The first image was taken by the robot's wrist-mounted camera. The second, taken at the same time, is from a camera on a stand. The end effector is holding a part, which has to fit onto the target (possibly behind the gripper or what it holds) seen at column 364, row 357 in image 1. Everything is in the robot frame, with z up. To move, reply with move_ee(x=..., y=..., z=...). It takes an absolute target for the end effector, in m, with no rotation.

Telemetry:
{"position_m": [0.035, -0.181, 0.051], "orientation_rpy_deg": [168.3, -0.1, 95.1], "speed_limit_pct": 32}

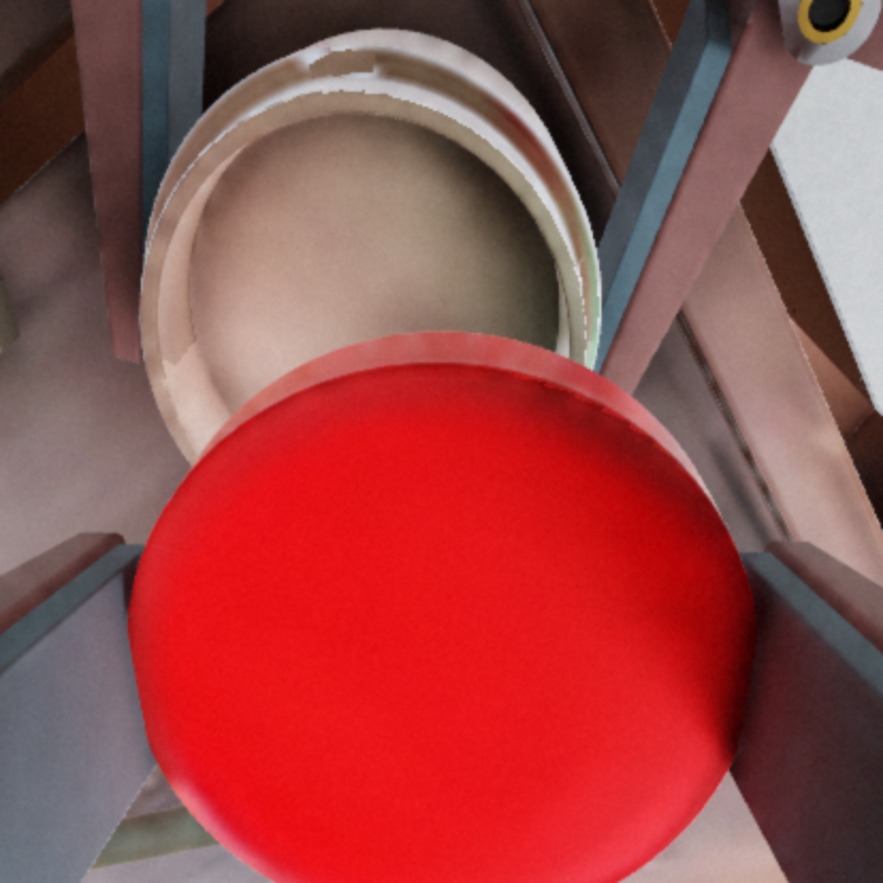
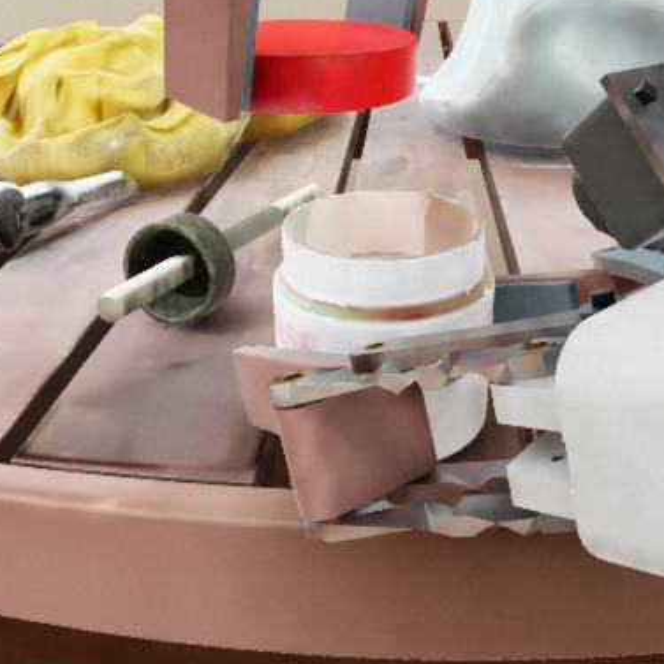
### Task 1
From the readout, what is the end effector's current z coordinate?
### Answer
0.051
